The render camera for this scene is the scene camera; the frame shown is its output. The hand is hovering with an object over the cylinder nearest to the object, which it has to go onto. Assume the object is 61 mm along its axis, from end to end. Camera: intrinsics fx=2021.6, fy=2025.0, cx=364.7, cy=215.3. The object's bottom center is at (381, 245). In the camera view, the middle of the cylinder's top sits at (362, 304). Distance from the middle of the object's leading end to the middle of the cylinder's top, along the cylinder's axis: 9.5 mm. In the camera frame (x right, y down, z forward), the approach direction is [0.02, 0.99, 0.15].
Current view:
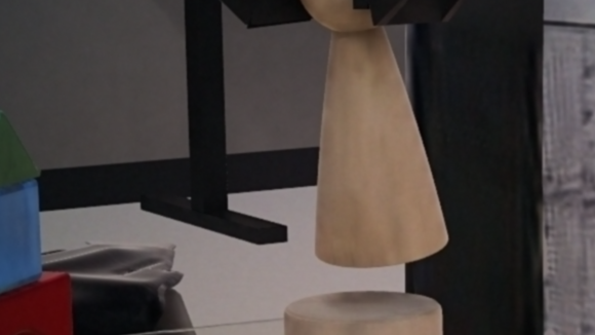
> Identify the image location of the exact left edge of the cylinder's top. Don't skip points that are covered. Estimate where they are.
(283, 305)
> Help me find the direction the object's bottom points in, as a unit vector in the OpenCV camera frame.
[0.11, 0.95, 0.29]
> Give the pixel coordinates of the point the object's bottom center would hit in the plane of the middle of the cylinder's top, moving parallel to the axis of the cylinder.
(382, 296)
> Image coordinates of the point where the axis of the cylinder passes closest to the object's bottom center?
(361, 252)
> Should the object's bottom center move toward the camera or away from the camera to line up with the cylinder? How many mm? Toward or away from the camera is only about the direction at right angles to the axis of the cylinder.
toward, 6.9 mm
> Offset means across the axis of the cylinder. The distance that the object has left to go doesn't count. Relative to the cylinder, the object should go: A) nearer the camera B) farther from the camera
A
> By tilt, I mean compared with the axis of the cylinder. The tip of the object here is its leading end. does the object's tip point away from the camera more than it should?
yes
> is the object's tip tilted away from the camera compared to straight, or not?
yes
